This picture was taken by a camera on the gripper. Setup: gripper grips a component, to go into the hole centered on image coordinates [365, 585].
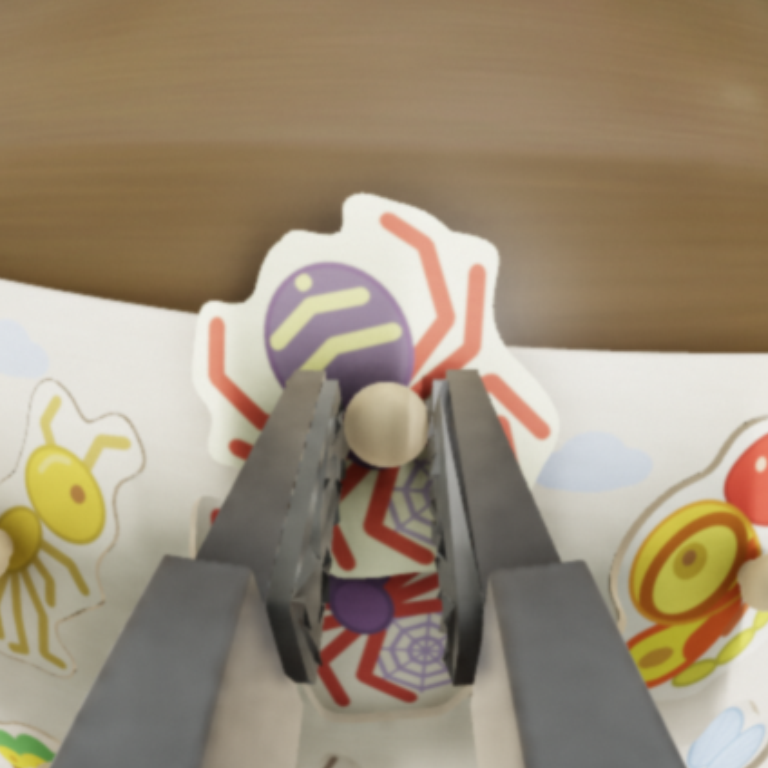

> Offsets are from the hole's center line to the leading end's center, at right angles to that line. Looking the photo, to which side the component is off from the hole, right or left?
Right
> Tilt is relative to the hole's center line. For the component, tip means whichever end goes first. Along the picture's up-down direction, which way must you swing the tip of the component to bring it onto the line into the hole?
Downward
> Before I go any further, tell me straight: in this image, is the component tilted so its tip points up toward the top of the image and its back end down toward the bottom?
Yes
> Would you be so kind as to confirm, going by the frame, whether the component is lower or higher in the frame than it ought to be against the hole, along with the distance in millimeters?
Higher, 35.4 mm
